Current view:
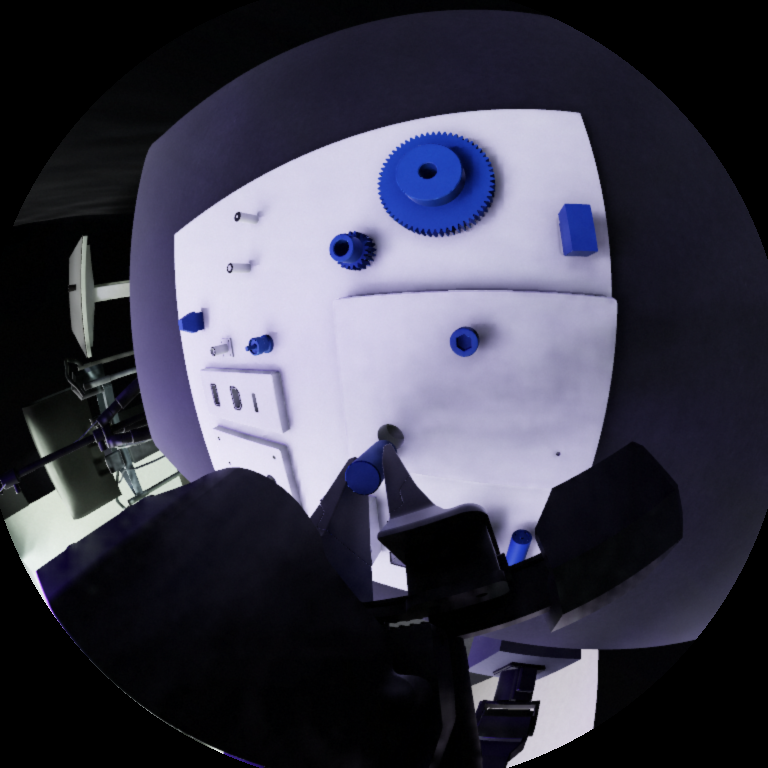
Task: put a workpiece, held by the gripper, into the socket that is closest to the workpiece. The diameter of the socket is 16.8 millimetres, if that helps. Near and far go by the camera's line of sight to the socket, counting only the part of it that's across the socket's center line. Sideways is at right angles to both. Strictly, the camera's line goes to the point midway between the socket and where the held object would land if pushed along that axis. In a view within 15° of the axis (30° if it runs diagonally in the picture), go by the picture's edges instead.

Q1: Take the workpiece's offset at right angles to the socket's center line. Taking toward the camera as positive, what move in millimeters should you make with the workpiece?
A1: 9 mm
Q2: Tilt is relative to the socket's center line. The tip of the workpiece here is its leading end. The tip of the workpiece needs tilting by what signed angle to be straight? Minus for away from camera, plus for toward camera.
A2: +22°
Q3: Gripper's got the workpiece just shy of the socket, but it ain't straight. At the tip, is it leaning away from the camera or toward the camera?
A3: Away
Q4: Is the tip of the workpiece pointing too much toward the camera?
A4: No
